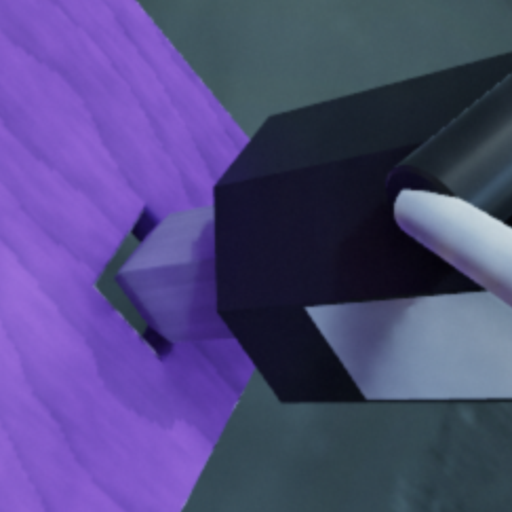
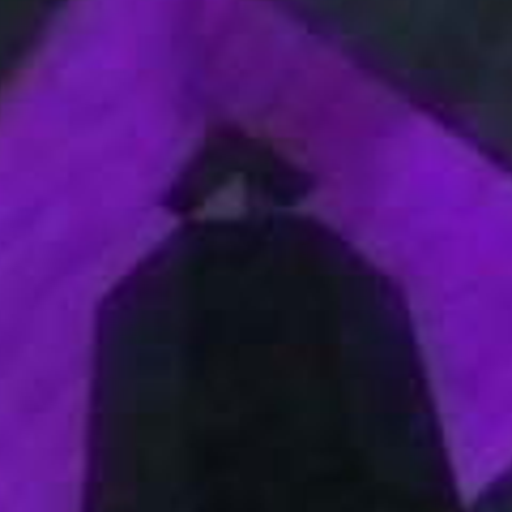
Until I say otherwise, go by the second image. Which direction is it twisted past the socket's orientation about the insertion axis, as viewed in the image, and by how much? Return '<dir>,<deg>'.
clockwise,6
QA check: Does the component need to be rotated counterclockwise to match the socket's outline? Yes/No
Yes
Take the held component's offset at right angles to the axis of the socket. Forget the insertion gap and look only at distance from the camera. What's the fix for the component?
Move it toward the camera.
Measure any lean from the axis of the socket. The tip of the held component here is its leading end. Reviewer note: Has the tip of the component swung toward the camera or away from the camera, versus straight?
The tip has swung 2° away from the camera.
